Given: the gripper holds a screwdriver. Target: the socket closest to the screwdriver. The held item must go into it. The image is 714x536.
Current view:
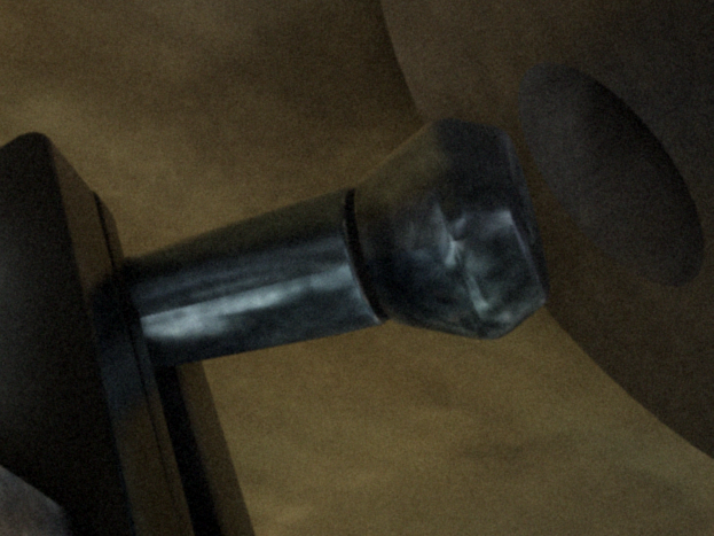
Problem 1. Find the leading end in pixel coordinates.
(531, 212)
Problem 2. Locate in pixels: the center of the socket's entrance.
(603, 175)
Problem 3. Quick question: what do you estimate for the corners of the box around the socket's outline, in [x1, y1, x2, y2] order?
[518, 62, 703, 285]
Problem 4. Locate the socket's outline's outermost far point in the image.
(559, 203)
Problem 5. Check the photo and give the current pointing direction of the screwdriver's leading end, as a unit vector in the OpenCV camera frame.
[0.87, -0.24, -0.43]
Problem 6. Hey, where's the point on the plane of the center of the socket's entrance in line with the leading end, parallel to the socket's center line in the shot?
(603, 166)
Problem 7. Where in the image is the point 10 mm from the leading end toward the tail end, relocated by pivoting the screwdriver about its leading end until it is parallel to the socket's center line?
(355, 325)
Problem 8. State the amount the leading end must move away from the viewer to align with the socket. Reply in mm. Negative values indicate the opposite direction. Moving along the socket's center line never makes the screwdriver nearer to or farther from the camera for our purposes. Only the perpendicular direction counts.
+0.6
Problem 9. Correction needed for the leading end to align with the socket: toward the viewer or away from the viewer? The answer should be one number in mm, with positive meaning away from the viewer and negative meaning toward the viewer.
+0.6
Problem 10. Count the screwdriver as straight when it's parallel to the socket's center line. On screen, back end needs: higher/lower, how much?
Lower, 19°
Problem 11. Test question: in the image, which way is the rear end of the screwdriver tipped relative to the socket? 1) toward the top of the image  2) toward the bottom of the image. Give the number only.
1
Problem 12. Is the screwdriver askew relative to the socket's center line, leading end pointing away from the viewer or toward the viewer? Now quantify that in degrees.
25° toward
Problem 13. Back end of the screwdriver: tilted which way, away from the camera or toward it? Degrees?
Away from the camera, 25°
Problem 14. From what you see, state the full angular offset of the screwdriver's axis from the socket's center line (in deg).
31
